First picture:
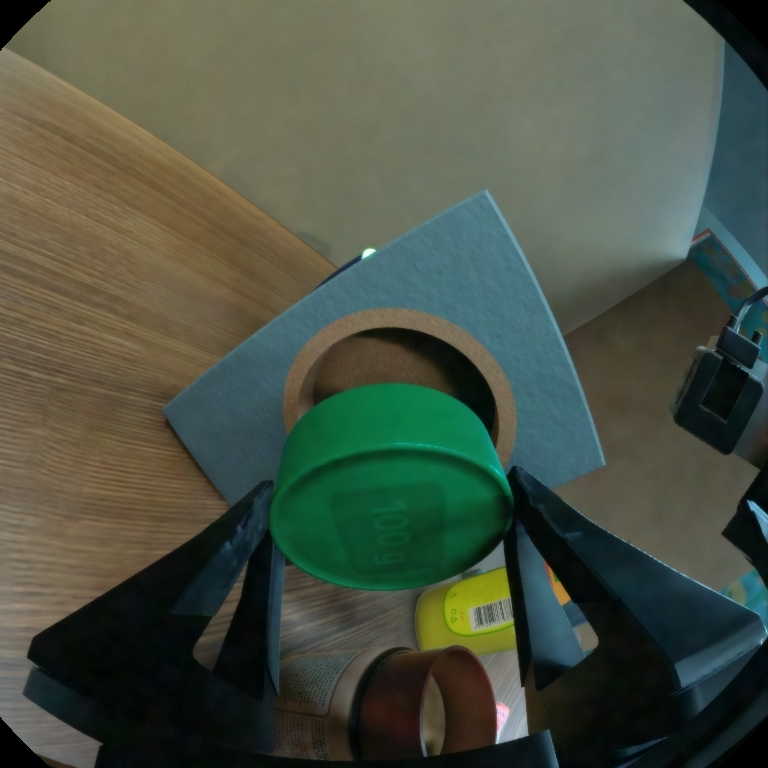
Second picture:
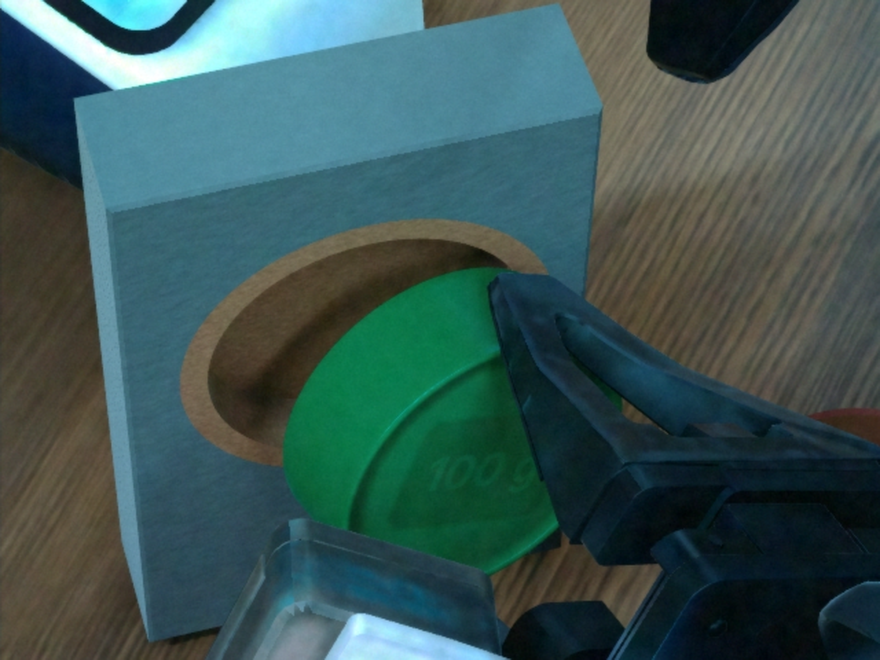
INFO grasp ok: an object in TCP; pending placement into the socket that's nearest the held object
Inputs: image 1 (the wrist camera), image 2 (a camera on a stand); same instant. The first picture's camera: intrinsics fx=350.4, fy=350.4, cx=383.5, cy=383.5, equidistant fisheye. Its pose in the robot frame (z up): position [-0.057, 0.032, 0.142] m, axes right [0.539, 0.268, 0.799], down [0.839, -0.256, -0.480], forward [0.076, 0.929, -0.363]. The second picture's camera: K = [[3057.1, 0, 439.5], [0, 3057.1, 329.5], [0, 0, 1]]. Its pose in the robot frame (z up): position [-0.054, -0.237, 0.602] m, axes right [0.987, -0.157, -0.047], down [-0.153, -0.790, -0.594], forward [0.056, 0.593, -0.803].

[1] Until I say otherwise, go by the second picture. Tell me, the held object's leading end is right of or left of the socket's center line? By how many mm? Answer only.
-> right, 7.4 mm
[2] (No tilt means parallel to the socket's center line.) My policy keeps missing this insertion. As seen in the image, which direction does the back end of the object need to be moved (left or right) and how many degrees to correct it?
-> Left, 16 degrees
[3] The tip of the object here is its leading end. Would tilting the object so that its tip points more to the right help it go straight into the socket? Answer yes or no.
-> yes
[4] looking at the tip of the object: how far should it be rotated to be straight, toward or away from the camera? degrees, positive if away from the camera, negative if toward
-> -4°
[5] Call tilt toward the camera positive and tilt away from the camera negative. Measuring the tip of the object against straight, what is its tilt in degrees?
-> -4°
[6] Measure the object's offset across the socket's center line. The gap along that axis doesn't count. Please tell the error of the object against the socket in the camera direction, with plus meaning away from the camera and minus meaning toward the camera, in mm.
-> +6.5 mm
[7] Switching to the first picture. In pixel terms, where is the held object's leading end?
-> [387, 475]
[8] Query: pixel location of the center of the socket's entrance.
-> [393, 430]
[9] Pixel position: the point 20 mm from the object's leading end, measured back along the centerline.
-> [392, 526]
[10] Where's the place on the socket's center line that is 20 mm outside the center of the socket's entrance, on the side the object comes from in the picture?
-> [381, 464]
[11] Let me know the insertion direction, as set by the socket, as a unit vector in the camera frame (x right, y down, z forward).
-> [0.20, -0.36, 0.91]
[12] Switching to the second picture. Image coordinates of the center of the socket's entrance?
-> [369, 348]
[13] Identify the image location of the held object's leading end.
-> [425, 398]
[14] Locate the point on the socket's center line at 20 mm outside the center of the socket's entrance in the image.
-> [395, 425]
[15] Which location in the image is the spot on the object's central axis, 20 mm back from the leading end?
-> [476, 459]
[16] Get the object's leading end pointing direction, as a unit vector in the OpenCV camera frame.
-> [-0.51, -0.60, 0.61]
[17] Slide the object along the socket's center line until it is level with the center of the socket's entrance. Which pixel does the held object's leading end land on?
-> [409, 354]
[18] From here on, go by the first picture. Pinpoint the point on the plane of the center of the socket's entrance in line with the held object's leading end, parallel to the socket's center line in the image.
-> [394, 455]
